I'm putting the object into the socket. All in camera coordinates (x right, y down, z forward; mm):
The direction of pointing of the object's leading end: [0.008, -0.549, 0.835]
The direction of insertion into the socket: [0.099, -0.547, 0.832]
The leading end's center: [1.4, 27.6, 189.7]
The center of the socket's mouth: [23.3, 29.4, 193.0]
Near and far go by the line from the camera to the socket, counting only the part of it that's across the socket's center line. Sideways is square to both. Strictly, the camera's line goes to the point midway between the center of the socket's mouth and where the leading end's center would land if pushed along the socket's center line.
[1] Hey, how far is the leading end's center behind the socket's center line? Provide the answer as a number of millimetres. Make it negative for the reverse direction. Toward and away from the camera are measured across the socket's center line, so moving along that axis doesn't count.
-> -3.0

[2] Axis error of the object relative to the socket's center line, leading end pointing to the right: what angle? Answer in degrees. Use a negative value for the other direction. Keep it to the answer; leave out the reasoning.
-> -5

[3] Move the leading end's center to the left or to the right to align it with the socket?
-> right
